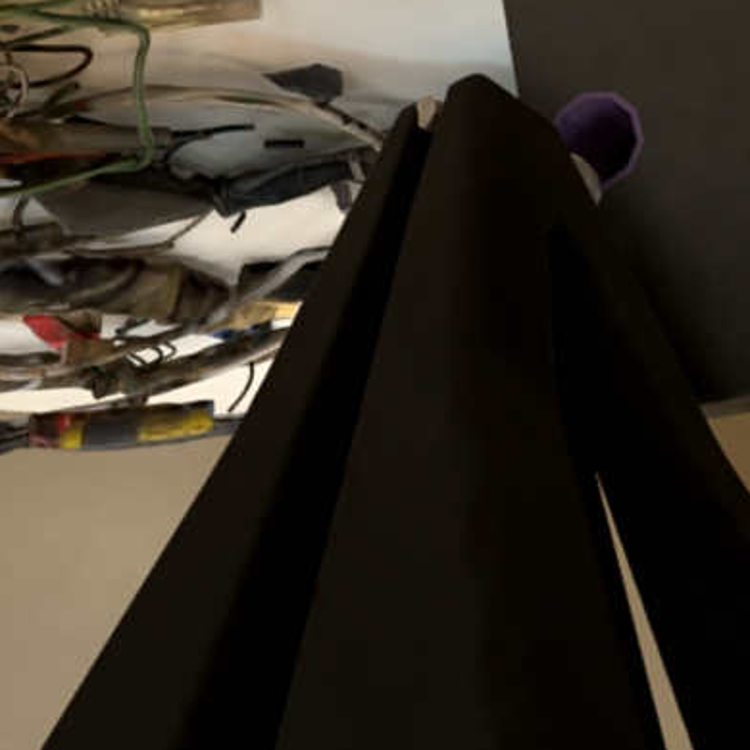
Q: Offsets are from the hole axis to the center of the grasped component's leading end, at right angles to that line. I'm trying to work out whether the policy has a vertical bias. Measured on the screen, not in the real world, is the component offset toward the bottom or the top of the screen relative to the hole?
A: Bottom
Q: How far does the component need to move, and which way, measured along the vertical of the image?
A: 6 mm toward the top
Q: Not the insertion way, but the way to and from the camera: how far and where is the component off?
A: 4 mm too close to the camera
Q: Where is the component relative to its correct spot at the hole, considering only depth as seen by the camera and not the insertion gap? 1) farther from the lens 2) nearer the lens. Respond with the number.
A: 2
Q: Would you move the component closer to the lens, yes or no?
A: No
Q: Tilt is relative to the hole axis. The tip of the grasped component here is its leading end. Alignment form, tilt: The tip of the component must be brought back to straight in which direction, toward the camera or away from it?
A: The tip must be brought back 12° away from the camera.
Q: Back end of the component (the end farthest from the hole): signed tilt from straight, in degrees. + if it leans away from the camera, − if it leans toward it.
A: 12°
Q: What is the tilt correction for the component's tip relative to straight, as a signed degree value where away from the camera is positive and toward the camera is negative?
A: +12°
